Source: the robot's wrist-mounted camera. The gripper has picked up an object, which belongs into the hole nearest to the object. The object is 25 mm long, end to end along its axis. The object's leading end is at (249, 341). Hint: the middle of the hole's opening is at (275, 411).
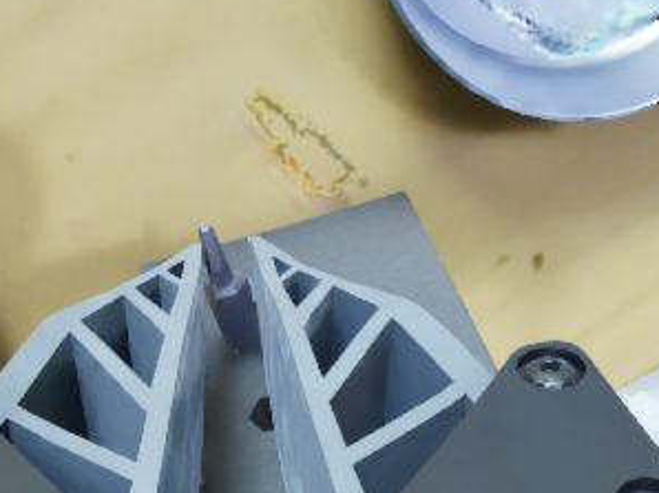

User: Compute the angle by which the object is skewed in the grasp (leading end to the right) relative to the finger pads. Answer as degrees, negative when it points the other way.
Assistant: +16
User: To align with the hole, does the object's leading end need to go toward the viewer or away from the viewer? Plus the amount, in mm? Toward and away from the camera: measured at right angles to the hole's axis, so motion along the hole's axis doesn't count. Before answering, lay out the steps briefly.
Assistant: Leading end at (249, 341), hole at (275, 411)
Gap along the axis ≈ 0.7 mm
Pushed straight in, it lands at (250, 344)
Its miss has a component of 71.7 px away from the viewer
Scale that way ≈ 4.23 px/mm
Offset = 71.7 / 4.23 = 17.0 mm
=> 17.0 mm toward
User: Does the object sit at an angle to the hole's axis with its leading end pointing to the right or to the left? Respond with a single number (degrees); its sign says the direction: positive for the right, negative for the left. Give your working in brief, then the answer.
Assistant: Leading end at (249, 341)
20 mm back along its center line: (210, 250)
If it were straight, that would be at (214, 248)
The difference has a component of 4.2 px to the left
At about 6.57 px/mm, that's 4.2 / 6.57 = 0.6 mm
Its back end leans asin(0.6 / 20) = 2° that way, so its leading end points to the right
=> +2
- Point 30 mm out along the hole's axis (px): (216, 258)
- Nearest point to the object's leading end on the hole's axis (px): (274, 408)
